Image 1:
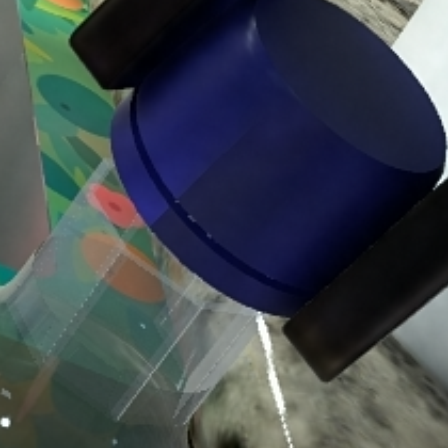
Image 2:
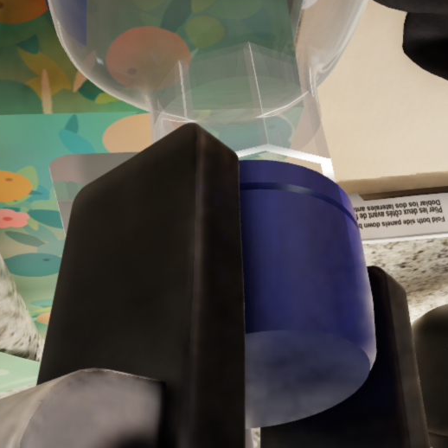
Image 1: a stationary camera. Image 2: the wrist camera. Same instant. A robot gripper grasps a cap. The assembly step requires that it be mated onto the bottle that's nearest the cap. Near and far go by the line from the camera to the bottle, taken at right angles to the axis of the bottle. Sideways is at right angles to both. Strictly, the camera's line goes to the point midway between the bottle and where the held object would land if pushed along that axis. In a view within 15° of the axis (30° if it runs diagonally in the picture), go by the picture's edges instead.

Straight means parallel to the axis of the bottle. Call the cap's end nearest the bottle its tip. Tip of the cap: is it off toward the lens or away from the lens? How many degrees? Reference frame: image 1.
Away from the lens, 9°

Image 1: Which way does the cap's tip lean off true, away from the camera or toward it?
Away

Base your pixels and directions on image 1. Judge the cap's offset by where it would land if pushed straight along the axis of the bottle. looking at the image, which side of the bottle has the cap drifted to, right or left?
right

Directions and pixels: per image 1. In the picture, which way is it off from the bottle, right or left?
right

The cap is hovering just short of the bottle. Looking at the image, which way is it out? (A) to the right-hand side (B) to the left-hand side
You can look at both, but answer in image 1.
A

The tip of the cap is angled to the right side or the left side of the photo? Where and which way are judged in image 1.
It is angled to the left side.

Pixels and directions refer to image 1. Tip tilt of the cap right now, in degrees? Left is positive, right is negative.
+7°

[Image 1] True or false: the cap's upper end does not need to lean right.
true

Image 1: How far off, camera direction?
1.8 mm too far from the camera.

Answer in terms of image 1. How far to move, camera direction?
1.8 mm toward the camera.

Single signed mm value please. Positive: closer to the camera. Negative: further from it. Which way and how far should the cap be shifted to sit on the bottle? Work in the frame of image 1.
1.8
